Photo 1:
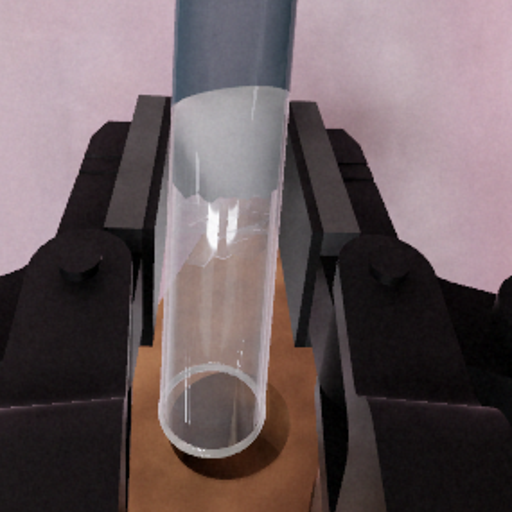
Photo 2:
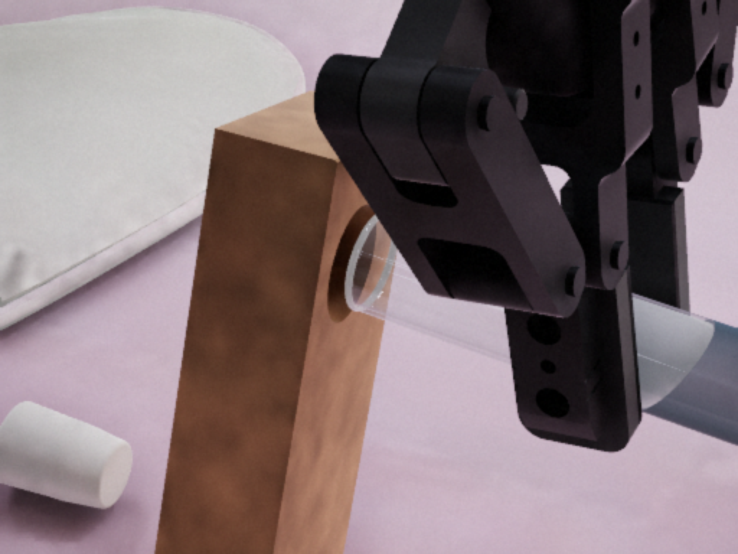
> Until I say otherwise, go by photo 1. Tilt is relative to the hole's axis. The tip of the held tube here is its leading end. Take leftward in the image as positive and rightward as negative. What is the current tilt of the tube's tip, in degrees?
5°
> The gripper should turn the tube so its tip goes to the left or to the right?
So the tip goes to the right.
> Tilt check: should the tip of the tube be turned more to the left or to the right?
right
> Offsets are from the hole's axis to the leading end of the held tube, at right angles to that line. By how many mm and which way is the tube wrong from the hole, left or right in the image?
3.3 mm left
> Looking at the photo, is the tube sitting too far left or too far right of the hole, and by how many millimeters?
Too far left, 3.3 mm
